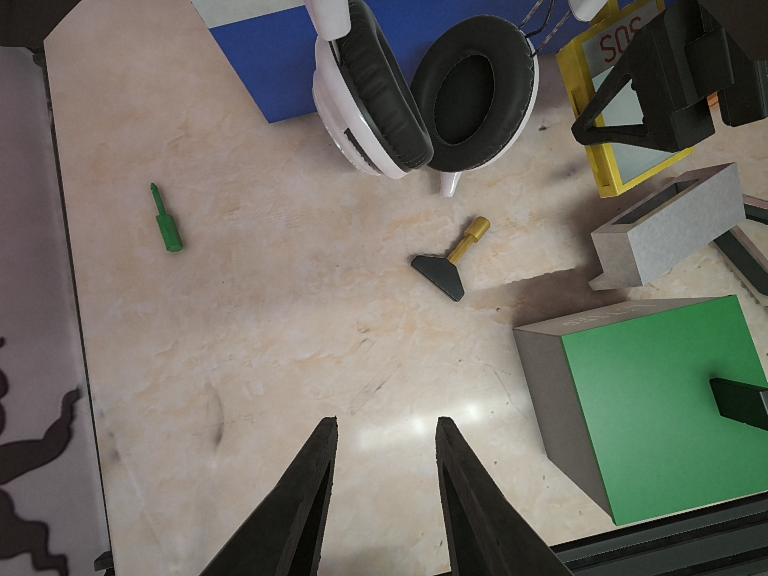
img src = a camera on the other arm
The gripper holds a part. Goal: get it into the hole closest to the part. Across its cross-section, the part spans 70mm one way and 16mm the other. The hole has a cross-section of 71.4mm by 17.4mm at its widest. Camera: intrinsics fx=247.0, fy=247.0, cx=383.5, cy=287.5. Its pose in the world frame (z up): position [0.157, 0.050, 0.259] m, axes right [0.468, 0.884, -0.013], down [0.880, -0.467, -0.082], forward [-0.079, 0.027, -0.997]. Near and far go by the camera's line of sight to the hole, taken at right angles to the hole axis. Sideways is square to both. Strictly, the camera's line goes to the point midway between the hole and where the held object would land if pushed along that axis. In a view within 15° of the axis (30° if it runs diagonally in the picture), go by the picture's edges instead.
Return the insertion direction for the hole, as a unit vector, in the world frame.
[0.94, 0.07, -0.32]
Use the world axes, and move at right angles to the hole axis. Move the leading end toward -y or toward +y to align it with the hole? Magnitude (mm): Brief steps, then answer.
Move to the right ≈ 1.1 mm, along [0.21, 0.62, 0.76]
Move away from the viewer ≈ -4.8 mm, along [-0.26, 0.78, -0.57]
y: 1.1 × 0.62 + -4.8 × 0.78 = -3.1 mm
Answer: 3.1 mm -y
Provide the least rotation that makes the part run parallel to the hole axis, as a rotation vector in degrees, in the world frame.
[0, 1, 1]
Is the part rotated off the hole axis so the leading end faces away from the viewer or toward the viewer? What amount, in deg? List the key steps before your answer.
If it were straight, the part would be seen about 74° from end-on
It's seen about 75° from end-on
Its tail end leans 75 - 74 = 1° away from the viewer, so its leading end points toward the viewer
Answer: 1° toward
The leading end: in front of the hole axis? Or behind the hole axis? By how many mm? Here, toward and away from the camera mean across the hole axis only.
Hard to tell from this view: probably between 1.0 mm in front and 10.0 mm behind. A closer look or another angle would help.
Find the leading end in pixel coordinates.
(645, 175)
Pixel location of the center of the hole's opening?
(654, 202)
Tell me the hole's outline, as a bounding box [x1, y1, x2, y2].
[609, 177, 702, 224]
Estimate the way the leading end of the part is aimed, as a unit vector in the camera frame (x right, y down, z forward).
[0.50, 0.83, 0.24]
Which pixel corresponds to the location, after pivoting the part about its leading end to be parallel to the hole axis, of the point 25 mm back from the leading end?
(638, 147)
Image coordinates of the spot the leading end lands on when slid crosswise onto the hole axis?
(648, 176)
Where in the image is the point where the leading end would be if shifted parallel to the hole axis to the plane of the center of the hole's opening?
(652, 200)
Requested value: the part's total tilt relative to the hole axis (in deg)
1
